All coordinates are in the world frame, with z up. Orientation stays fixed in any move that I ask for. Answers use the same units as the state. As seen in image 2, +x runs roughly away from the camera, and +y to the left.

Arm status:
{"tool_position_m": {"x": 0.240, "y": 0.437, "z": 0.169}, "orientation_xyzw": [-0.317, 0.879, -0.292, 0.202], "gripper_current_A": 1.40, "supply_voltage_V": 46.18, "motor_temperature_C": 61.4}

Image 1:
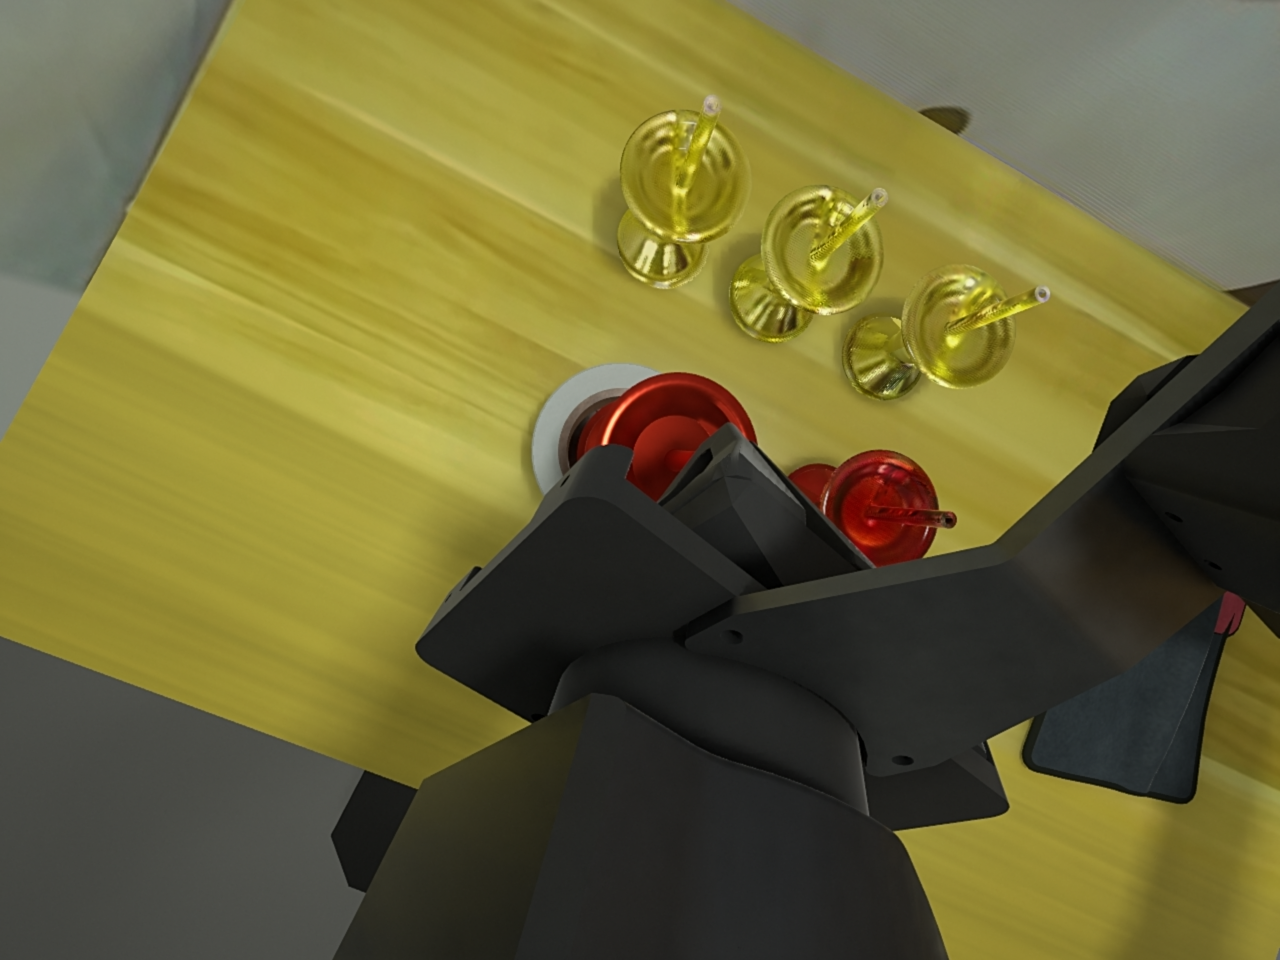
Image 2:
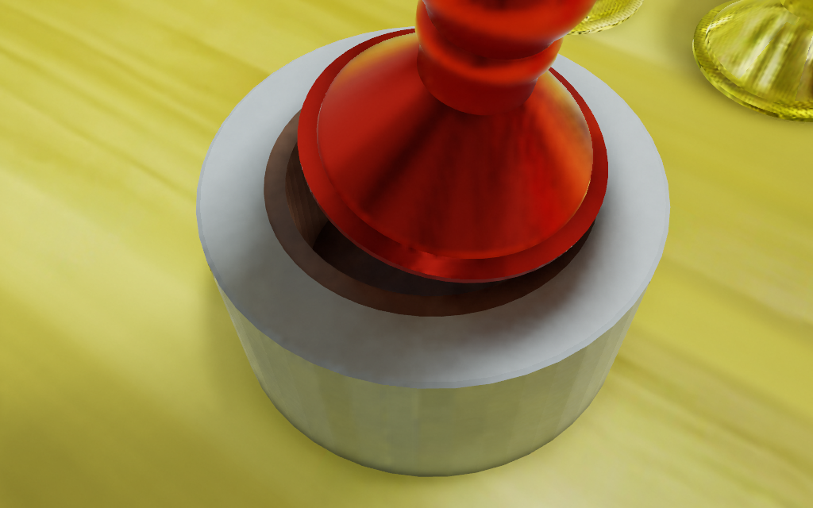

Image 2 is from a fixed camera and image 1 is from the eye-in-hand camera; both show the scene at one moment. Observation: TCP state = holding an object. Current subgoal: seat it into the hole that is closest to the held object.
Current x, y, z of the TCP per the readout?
{"x": 0.240, "y": 0.437, "z": 0.169}

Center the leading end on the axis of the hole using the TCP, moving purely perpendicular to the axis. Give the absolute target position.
{"x": 0.244, "y": 0.442, "z": 0.169}

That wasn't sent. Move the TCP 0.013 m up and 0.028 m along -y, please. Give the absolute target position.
{"x": 0.240, "y": 0.409, "z": 0.182}
